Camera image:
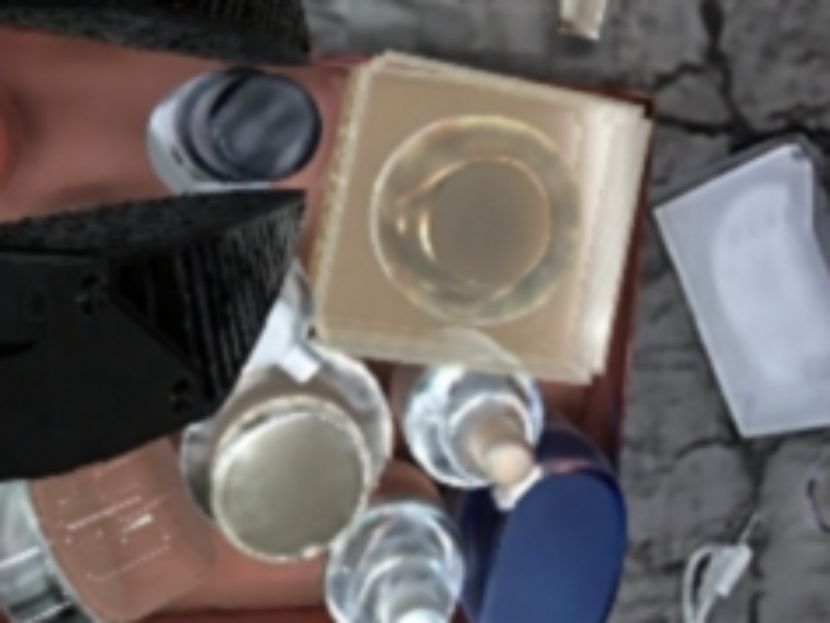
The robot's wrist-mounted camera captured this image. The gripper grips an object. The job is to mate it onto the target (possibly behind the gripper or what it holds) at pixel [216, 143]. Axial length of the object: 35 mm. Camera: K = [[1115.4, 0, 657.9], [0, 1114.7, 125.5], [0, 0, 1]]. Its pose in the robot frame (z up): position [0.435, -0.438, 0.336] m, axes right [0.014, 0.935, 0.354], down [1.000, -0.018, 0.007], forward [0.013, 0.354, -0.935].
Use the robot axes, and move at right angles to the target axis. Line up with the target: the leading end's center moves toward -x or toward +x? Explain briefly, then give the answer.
Move to the right ≈ -2.7 mm, along [0.02, 1.00, 0.00]
Move toward the bottom of the picture ≈ 3.7 mm, along [1.00, -0.02, 0.00]
x: -2.7 × 0.02 + 3.7 × 1.0 = 3.6 mm
Answer: +x
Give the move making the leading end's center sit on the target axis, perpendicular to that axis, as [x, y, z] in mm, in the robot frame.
[3.6, -2.7, 0.0]
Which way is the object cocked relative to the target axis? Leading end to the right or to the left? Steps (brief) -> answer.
Leading end at (231, 124)
30 mm back along its center line: (261, 127)
If it were straight, that would be at (230, 125)
The difference has a component of 31.8 px to the right
At about 6.53 px/mm, that's 31.8 / 6.53 = 4.9 mm
Its tail end leans asin(4.9 / 30) = 9° that way, so its leading end points to the left
Answer: Left
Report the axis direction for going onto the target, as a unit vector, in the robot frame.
[0.00, 0.00, -1.00]
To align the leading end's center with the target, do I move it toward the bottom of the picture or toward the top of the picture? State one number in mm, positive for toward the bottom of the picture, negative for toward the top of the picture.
3.7
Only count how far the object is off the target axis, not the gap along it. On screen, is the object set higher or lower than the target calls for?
higher
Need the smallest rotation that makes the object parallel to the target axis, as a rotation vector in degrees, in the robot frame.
[9, -1, 0]
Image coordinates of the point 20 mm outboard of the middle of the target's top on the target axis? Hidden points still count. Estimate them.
(214, 145)
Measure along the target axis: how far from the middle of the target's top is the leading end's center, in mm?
Hard to tell when looking along the axis: roughly 1 to 25 mm. A side view would settle it.
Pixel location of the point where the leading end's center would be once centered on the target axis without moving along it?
(215, 144)
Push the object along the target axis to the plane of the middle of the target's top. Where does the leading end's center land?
(231, 124)
